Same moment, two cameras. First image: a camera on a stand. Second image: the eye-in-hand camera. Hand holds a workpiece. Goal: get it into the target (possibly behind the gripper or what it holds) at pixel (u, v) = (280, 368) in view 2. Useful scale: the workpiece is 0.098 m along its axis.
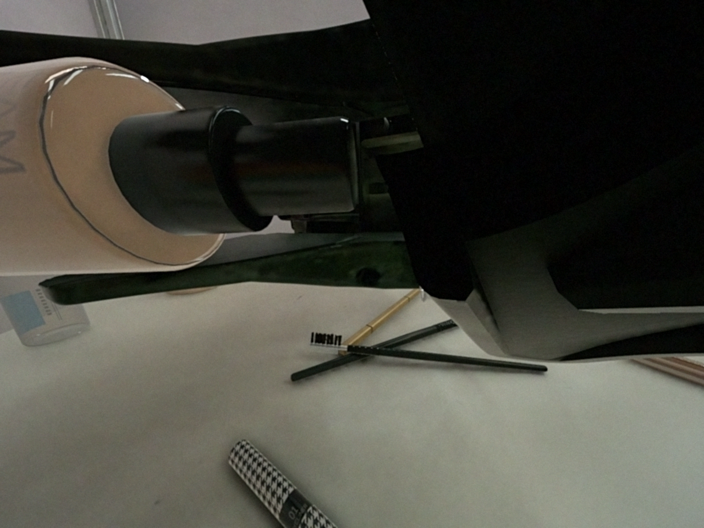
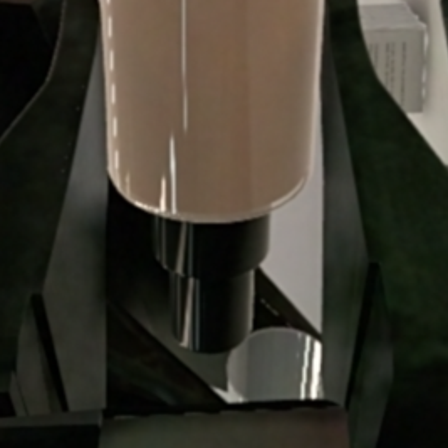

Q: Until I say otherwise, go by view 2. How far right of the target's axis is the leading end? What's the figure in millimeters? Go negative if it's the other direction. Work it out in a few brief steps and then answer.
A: Leading end at (211, 330), target at (280, 368)
Gap along the axis ≈ 12.5 mm
Pushed straight in, it lands at (209, 370)
Its miss has a component of 70.8 px left
Scale that way ≈ 4.78 px/mm
Offset = 70.8 / 4.78 = 14.8 mm
Answer: -14.8
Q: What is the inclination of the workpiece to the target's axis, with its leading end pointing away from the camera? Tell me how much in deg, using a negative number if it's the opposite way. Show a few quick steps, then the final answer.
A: If it were straight, the workpiece would be seen about 41° from end-on
It's seen about 50° from end-on
Its tail end leans 50 - 41 = 9° farther from the camera, so its leading end points closer to the camera
Answer: -9
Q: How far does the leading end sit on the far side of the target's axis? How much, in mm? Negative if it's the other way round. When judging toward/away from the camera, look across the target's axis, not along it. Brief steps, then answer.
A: View 2: leading end at (211, 330), target at (280, 368)
View 1: leading end at (354, 167), target at (421, 242)
Let g be the gap along the axis, d the offset away from view 2's camera, and s the offset to the right in view 2
s ≈ -14.8 mm
In view 2 it looks 5.9 mm out along the axis: 0.63 g + 0.77 d + 0.04 s = 5.9
In view 1 it looks 12.3 mm out along the axis: 1.0 g - 0.06 d + 0.02 s = 12.3
Solving: g = 12.5 mm, d = -1.8 mm
Answer: -1.8
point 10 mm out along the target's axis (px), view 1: (371, 244)
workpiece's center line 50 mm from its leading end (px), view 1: (122, 185)
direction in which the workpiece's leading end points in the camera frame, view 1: [0.99, -0.03, -0.10]
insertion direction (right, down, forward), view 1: [0.97, 0.00, -0.26]
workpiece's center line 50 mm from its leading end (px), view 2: (212, 109)
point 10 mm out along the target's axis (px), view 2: (284, 336)
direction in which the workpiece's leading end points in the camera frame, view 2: [-0.05, 0.86, 0.50]
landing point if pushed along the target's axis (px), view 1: (423, 158)
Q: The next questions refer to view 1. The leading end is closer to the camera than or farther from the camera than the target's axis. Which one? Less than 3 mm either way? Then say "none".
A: none
